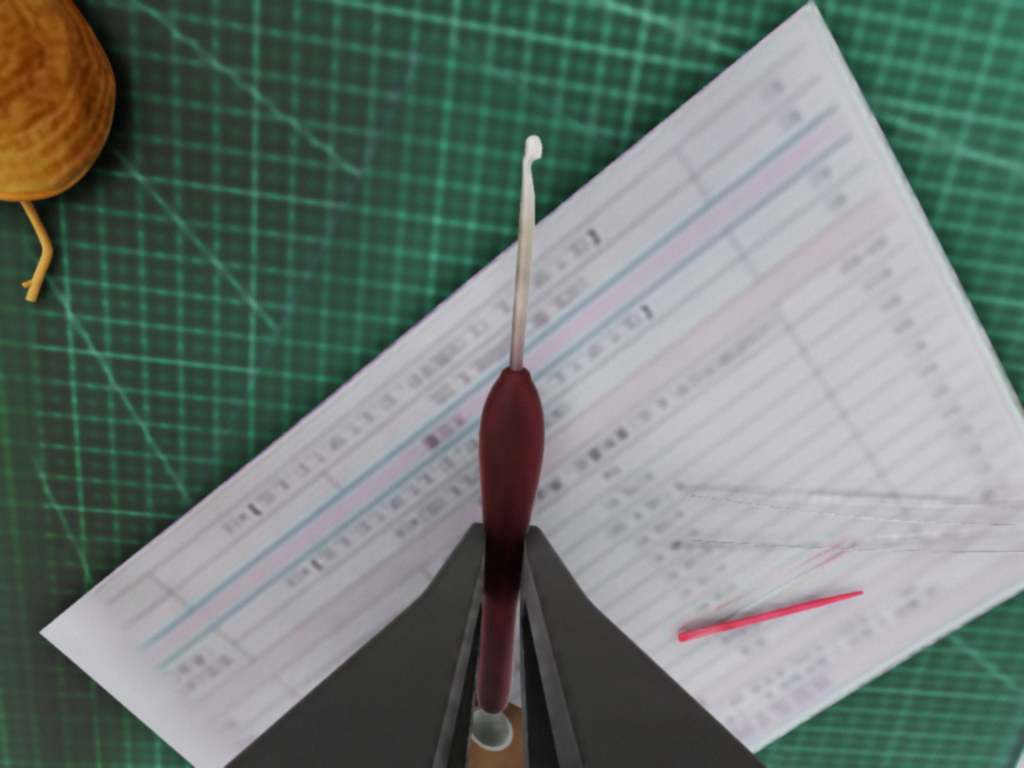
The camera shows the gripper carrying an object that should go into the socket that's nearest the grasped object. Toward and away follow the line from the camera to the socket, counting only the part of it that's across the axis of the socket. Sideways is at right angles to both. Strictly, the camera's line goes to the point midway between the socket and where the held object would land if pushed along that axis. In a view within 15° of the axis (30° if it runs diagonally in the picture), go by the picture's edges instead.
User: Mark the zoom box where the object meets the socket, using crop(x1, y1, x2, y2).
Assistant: crop(440, 590, 600, 750)
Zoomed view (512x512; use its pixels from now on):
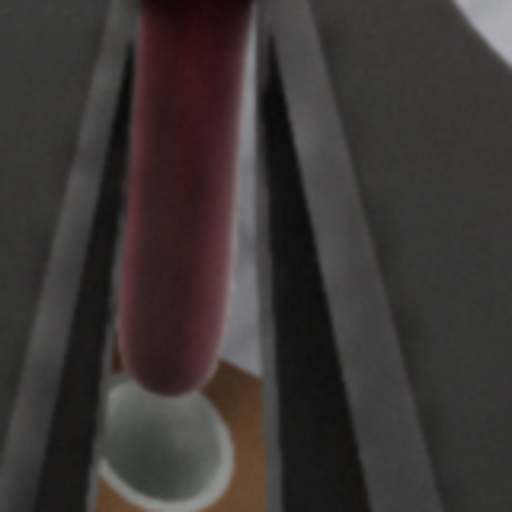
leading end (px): (168, 373)
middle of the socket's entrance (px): (158, 439)
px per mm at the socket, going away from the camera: 12.0
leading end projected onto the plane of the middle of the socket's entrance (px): (164, 378)
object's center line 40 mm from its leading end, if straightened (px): (376, 81)

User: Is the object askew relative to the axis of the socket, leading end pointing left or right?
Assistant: right

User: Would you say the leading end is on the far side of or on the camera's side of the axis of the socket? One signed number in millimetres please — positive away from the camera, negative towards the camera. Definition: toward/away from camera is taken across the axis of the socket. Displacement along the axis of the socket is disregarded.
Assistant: 4
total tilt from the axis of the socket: 19 deg
